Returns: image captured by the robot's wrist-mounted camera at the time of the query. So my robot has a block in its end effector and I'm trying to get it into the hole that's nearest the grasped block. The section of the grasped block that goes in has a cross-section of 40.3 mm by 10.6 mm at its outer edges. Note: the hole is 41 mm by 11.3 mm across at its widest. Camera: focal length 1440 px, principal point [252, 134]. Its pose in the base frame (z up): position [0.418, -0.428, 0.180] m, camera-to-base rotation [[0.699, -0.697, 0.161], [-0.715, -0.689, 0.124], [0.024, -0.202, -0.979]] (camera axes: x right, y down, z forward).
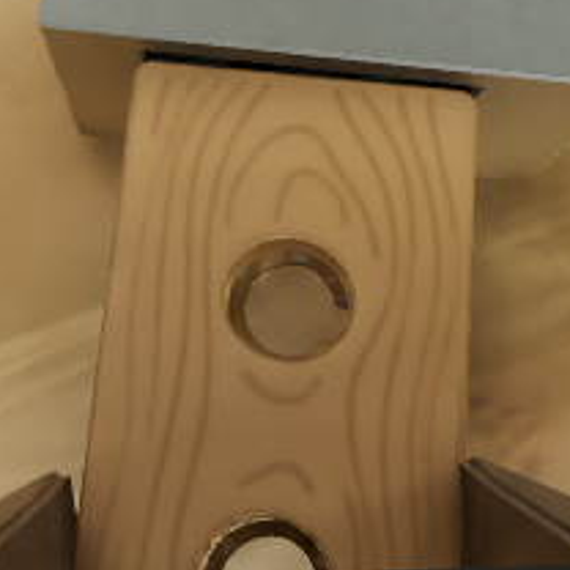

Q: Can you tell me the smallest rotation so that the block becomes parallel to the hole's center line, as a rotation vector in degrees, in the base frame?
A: [5, -6, 0]

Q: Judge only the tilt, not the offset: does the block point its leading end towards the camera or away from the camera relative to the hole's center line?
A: Away

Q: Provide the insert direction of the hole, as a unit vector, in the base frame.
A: [0.78, 0.63, 0.00]

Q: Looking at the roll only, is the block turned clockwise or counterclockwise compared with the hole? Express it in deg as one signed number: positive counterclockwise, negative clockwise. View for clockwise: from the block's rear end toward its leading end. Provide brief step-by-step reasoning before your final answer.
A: Across its leading end, its midline runs from [140, 67] to [470, 95]
Matched to the hole, that would run from [139, 64] to [468, 98]
So it's rolled about 4° counterclockwise
So: 4

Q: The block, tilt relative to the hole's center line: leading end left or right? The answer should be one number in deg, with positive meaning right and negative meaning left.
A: 0

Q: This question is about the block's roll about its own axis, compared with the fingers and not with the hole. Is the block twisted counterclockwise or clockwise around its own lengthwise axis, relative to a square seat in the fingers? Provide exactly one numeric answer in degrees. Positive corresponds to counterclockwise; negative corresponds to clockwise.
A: 0
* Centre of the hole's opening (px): [309, 79]
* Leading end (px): [304, 81]
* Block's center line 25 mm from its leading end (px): [287, 285]
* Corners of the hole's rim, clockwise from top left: [140, 49], [486, 86], [468, 107], [143, 72]
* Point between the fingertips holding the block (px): [255, 497]
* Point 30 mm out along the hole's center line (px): [286, 326]
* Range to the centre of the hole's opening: 17.5 cm
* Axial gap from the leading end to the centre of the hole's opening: 0.9 mm
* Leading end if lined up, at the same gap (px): [309, 86]
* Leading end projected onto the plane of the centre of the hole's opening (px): [305, 74]
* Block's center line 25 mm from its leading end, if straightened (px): [285, 289]
